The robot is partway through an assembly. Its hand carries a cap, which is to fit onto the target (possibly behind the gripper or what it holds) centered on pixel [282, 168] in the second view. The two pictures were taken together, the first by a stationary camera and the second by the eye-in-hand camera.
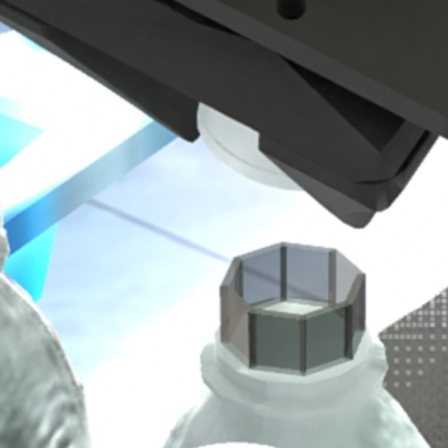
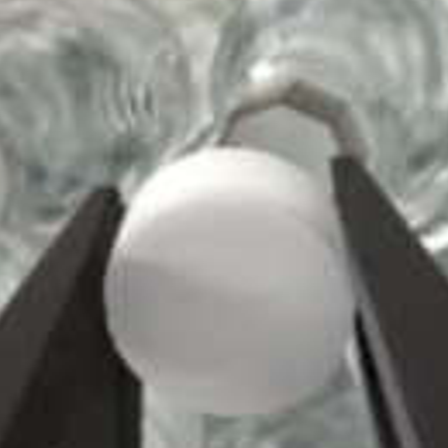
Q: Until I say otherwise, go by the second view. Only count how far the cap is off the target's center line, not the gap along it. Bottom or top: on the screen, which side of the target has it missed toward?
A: bottom

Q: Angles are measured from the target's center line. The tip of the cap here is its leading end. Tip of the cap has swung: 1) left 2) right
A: 1
